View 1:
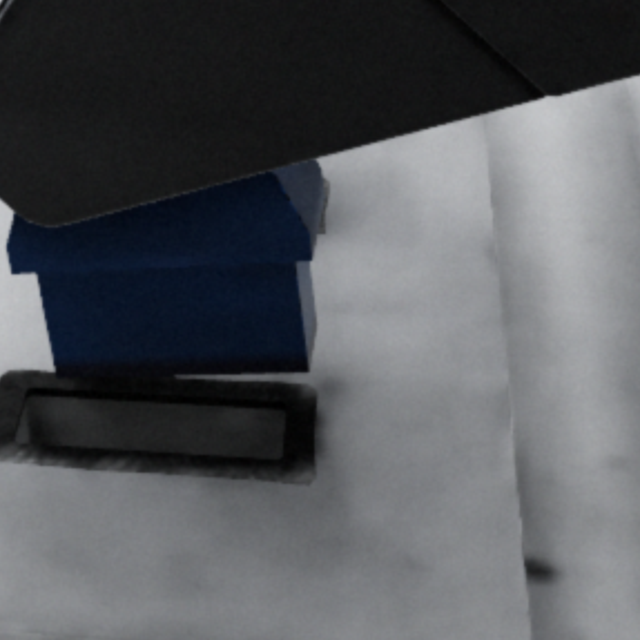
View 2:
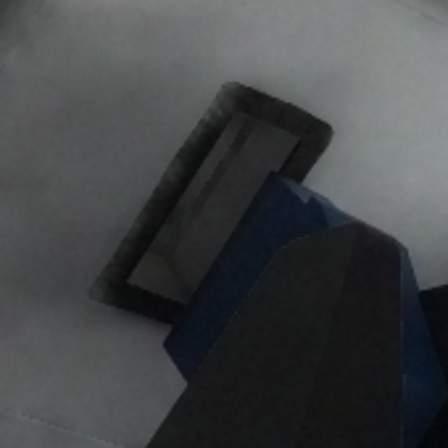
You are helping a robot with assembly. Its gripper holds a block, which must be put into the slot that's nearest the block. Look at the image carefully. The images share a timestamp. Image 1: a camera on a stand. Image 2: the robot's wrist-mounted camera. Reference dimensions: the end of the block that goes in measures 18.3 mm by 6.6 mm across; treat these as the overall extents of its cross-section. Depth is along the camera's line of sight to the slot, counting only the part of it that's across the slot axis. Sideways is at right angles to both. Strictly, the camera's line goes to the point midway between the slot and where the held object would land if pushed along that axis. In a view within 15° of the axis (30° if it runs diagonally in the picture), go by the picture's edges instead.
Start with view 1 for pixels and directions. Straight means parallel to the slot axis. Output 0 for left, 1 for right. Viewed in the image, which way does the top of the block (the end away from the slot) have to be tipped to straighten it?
1

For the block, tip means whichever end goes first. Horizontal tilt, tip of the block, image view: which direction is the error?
Right

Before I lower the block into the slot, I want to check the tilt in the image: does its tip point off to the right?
Yes

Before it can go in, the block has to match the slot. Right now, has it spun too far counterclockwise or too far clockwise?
clockwise

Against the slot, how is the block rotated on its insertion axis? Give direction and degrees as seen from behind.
Clockwise 3°

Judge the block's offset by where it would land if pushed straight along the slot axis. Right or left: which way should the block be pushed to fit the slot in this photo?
It should be pushed to the left.

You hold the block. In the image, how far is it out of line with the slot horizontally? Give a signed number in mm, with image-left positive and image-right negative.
-2.7 mm

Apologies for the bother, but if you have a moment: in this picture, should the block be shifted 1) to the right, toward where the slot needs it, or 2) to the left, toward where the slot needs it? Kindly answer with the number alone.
2

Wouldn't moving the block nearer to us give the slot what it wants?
Yes
